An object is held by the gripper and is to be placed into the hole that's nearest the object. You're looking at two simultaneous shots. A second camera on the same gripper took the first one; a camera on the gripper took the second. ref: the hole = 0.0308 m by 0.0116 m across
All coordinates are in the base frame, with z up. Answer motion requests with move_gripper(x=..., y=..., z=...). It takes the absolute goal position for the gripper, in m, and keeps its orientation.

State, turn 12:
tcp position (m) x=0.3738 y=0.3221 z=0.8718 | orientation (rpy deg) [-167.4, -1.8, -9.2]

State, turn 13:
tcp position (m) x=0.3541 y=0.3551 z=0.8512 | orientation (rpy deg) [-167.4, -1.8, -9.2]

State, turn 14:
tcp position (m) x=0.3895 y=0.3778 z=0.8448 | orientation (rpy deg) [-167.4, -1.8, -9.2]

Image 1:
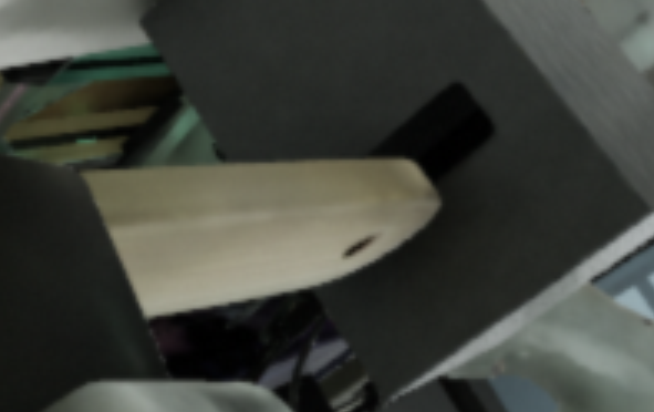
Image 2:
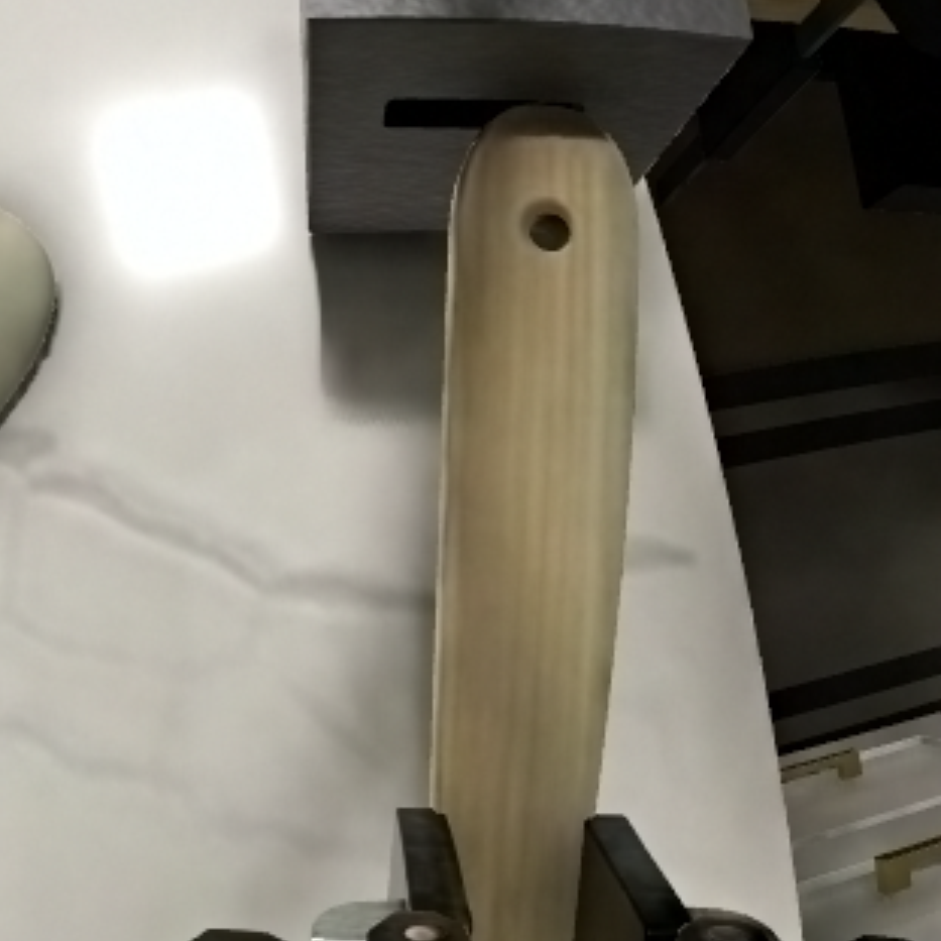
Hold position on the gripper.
move_gripper(x=0.3895, y=0.3778, z=0.8448)

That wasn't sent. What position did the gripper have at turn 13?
x=0.3541 y=0.3551 z=0.8512
